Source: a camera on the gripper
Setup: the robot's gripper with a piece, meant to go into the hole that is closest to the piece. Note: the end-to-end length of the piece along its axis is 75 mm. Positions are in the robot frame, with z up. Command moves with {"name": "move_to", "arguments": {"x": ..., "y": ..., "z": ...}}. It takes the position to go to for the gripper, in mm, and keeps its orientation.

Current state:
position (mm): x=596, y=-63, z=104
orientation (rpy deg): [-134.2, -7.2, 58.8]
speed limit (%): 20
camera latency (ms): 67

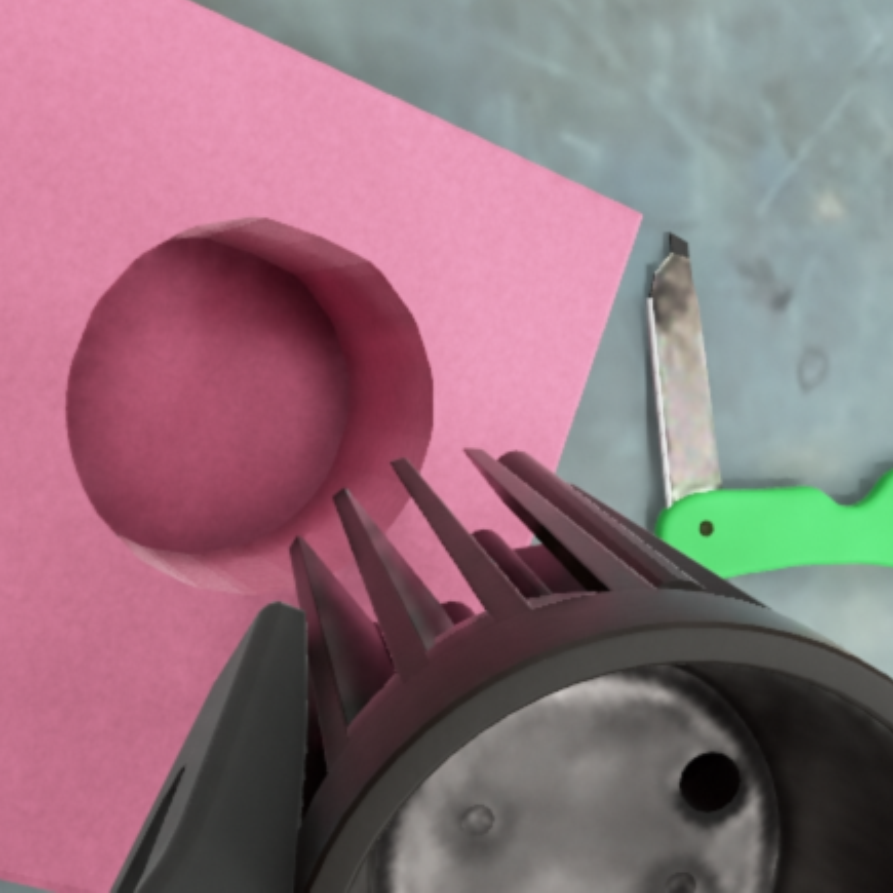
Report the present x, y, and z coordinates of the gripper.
x=596, y=-63, z=104
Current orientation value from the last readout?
[-134.2, -7.2, 58.8]
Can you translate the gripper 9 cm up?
{"name": "move_to", "arguments": {"x": 596, "y": -63, "z": 194}}
